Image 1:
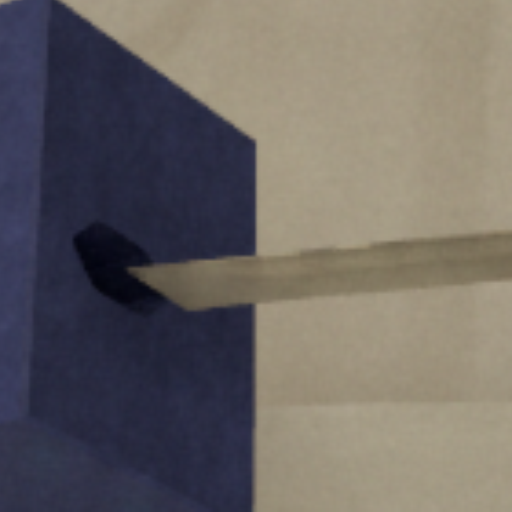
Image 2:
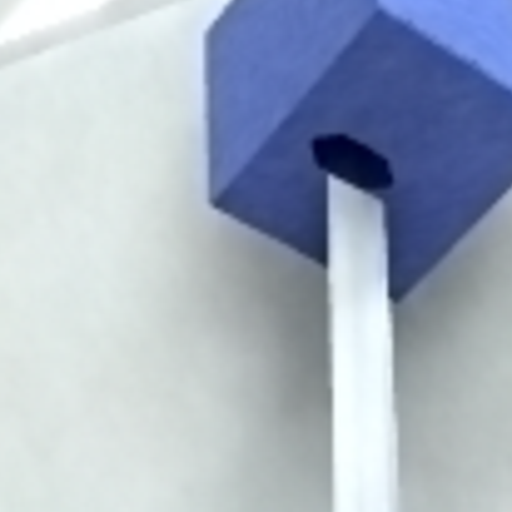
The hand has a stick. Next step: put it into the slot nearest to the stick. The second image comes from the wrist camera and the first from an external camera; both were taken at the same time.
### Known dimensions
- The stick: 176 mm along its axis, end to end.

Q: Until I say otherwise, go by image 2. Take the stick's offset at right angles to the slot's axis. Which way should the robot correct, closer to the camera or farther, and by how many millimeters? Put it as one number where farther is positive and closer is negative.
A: -2.3 mm
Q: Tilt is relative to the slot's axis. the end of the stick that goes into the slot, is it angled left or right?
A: right
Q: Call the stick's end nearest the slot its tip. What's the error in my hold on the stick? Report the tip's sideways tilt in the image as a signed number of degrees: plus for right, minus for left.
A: 4°
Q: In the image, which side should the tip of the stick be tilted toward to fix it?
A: Left
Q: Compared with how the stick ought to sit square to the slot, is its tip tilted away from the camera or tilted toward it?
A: Toward it
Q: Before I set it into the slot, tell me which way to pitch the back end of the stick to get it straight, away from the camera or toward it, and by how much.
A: Toward the camera by 7°
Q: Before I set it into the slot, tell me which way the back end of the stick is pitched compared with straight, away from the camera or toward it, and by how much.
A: Away from the camera by 7°
